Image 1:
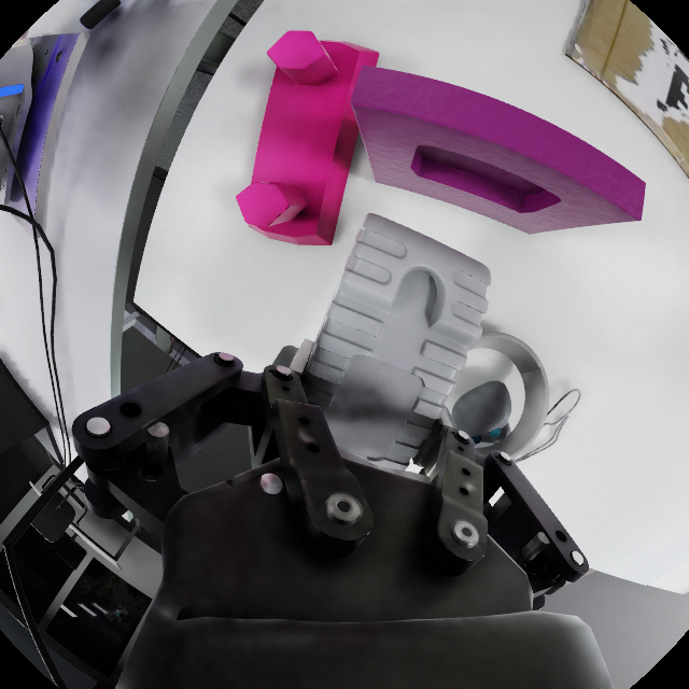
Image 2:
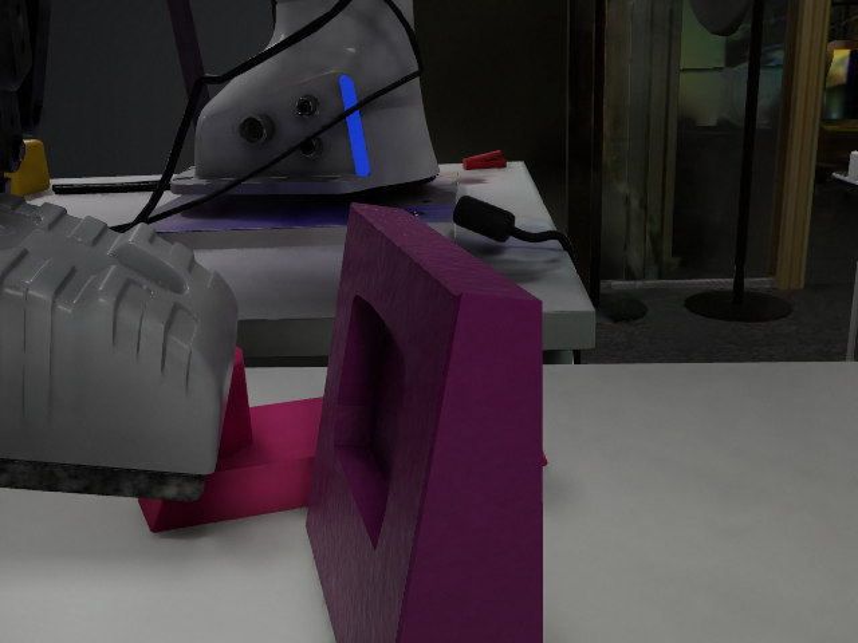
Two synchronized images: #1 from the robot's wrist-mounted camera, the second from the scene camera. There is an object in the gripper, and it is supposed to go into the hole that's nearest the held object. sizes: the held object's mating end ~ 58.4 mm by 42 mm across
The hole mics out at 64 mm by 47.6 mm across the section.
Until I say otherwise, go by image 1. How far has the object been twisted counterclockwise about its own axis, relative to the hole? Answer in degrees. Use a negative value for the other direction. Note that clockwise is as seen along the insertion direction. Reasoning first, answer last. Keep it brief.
Across its leading end, its midline runs from (366, 211) to (485, 266)
Matched to the hole, that would run from (366, 212) to (488, 266)
So it's rolled about 7° clockwise
So: -7

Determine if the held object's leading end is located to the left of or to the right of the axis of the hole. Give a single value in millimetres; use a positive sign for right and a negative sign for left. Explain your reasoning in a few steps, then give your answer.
Leading end at (428, 238), hole at (481, 182)
Gap along the axis ≈ 32.3 mm
Pushed straight in, it lands at (447, 170)
Its miss has a component of 36.5 px left
Scale that way ≈ 2.31 px/mm
Offset = 36.5 / 2.31 = 15.8 mm
So: -15.8

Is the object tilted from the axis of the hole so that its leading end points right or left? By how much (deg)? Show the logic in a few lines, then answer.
Leading end at (428, 238)
50 mm back along its center line: (383, 341)
If it were straight, that would be at (395, 346)
The difference has a component of 12.8 px left
At about 2.21 px/mm, that's 12.8 / 2.21 = 5.8 mm
Its rear end leans asin(5.8 / 50) = 7° that way, so its leading end points right
So: 7° right
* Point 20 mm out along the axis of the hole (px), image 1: (471, 223)
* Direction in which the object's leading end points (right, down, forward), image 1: [0.37, -0.88, -0.31]
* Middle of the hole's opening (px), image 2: (364, 405)
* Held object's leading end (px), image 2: (229, 375)
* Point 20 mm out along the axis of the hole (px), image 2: (284, 400)
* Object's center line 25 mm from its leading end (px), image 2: (128, 364)
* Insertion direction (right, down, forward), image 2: [0.95, 0.08, 0.30]
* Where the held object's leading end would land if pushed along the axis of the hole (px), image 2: (352, 382)

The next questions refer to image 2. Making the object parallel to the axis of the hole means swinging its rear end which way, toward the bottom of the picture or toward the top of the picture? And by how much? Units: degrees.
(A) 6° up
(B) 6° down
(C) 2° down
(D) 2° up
C

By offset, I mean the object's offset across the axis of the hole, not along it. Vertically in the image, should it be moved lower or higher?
Lower

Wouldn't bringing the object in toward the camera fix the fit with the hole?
Yes

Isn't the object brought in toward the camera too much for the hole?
No
